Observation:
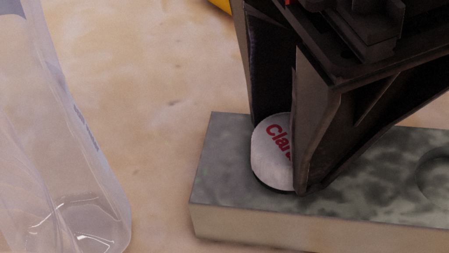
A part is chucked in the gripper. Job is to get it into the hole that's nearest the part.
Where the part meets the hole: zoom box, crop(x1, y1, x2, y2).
crop(220, 90, 370, 240)
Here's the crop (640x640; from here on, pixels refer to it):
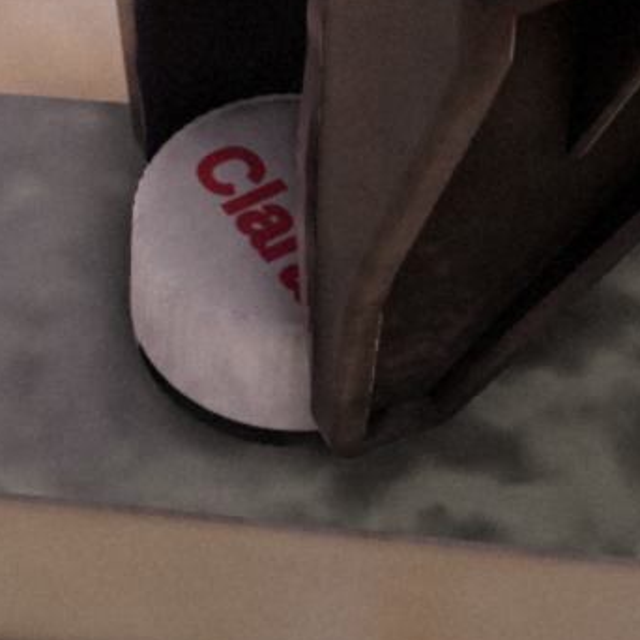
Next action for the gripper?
Tilt the part's tail end 4° left and 2° towards the camera, pivoting on its bottom. Then guide it straight in.
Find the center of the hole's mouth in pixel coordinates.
(297, 309)
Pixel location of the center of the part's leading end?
(292, 299)
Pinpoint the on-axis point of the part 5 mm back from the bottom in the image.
(295, 265)
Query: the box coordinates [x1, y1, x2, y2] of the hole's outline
[134, 181, 463, 446]
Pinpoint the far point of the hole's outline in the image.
(293, 180)
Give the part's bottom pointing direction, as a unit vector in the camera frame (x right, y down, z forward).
[0.03, 0.67, 0.74]
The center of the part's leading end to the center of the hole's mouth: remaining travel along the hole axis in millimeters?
1.8 mm
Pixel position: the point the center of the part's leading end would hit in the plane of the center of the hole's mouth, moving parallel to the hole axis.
(293, 310)
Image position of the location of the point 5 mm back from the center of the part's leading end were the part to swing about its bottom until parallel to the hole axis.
(291, 266)
